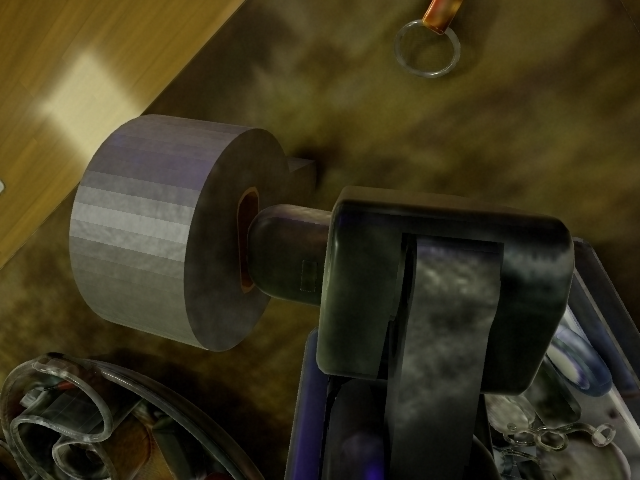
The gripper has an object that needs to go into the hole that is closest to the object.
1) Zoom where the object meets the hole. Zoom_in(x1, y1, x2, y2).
zoom_in(140, 140, 350, 350)
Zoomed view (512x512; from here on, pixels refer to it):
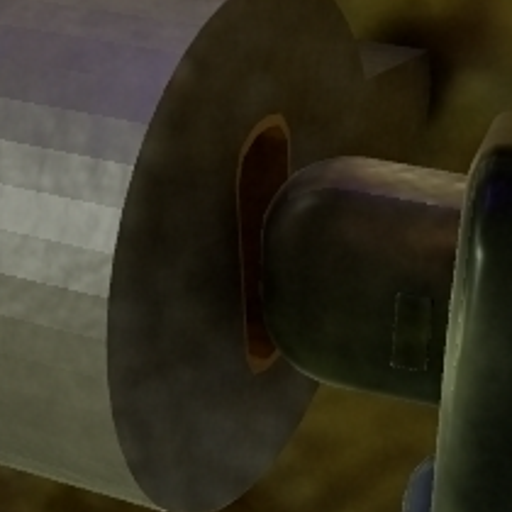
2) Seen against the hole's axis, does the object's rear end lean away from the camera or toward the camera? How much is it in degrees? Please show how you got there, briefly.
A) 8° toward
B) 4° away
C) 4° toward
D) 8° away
Leading end at (263, 259)
20 mm back along its center line: (396, 284)
If it were straight, that would be at (390, 287)
The difference has a component of 6.4 px away from the camera
At about 2.19 px/mm, that's 6.4 / 2.19 = 2.9 mm
Its rear end leans asin(2.9 / 20) = 8° that way, so its leading end points toward the camera
Answer: D
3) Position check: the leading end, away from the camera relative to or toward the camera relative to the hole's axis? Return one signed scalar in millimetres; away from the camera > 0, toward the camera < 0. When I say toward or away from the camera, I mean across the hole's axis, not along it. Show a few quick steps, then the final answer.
Leading end at (263, 259), hole at (267, 248)
Gap along the axis ≈ 3.1 mm
Pushed straight in, it lands at (244, 255)
Its miss has a component of 21.2 px toward the camera
Scale that way ≈ 2.84 px/mm
Offset = 21.2 / 2.84 = 7.5 mm
Answer: -7.5
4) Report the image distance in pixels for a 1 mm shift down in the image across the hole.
6.5
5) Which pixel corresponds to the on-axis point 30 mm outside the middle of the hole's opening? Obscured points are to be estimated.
(452, 287)
